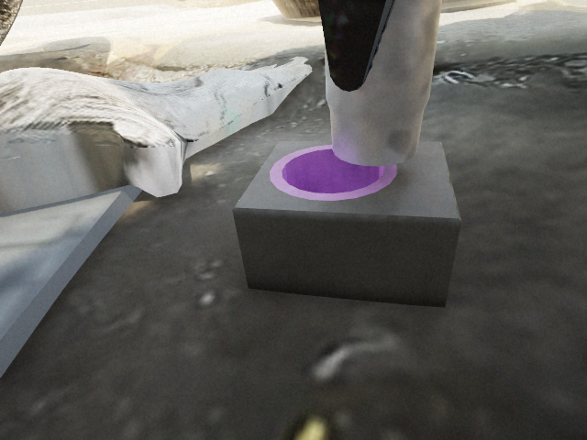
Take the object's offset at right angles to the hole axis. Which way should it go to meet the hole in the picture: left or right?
Left
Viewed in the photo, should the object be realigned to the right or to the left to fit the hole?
Left
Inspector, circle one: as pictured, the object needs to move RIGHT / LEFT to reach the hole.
Left
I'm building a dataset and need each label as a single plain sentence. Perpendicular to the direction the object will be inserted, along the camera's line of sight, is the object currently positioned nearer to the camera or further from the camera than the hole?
It is positioned nearer to the camera.
